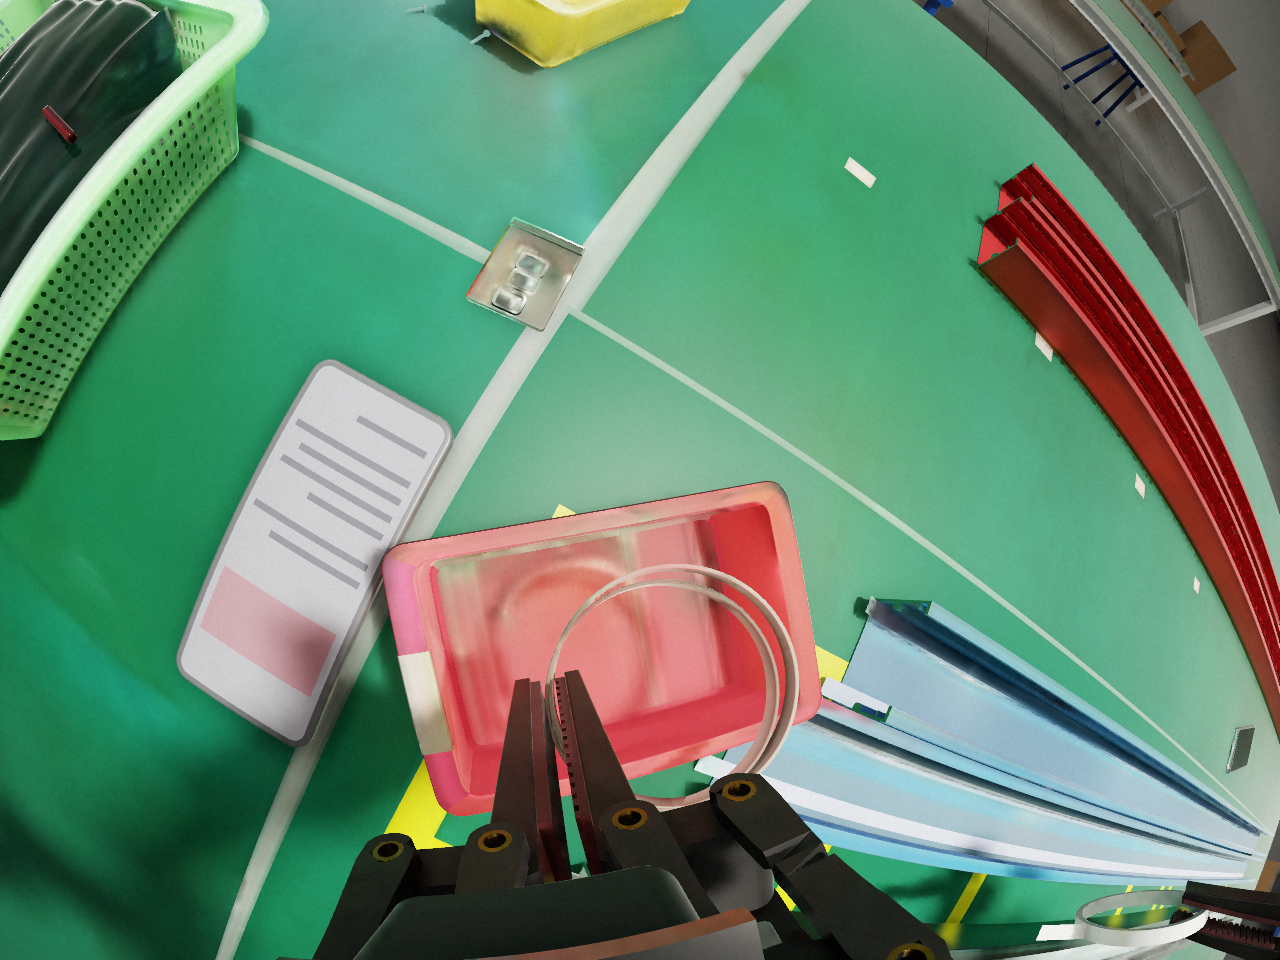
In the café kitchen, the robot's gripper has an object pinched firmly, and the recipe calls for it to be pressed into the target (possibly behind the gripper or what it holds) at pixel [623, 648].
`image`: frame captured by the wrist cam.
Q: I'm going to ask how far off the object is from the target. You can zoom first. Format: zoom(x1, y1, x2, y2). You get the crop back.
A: zoom(130, 190, 900, 960)
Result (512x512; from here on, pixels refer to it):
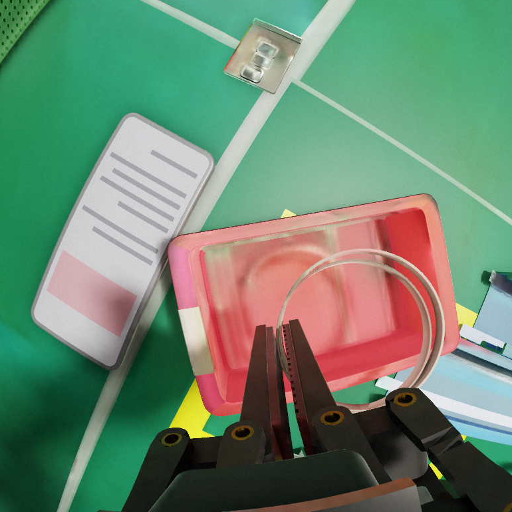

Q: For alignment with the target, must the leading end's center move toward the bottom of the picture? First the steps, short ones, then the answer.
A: Leading end at [355, 333], target at [328, 305]
Gap along the axis ≈ 15.7 mm
Pushed straight in, it lands at [345, 327]
Its miss has a component of 23.2 px toward the bottom of the picture
Scale that way ≈ 1.86 px/mm
Offset = 23.2 / 1.86 = 12.5 mm
So: no

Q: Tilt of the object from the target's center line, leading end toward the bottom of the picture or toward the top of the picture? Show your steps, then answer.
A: Leading end at [355, 333]
10 mm back along its center line: [358, 336]
If it were straight, that would be at [362, 338]
The difference has a component of 2.3 px toward the top of the picture
At about 2.06 px/mm, that's 2.3 / 2.06 = 1.1 mm
Its rear end leans asin(1.1 / 10) = 6° that way, so its leading end points toward the bottom of the picture
So: down

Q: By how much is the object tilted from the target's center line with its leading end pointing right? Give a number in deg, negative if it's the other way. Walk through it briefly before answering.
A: Leading end at [355, 333]
10 mm back along its center line: [358, 336]
If it were straight, that would be at [362, 338]
The difference has a component of 3.1 px left
At about 2.07 px/mm, that's 3.1 / 2.07 = 1.5 mm
Its rear end leans asin(1.5 / 10) = 9° that way, so its leading end points right
So: 9

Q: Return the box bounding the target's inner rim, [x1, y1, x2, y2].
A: [186, 204, 447, 405]

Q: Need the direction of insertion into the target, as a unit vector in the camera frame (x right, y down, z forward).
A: [-0.27, 0.14, 0.95]

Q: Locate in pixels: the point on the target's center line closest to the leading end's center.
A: [336, 309]

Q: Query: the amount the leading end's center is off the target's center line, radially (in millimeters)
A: 15.7 mm

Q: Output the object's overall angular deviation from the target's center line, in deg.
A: 11°
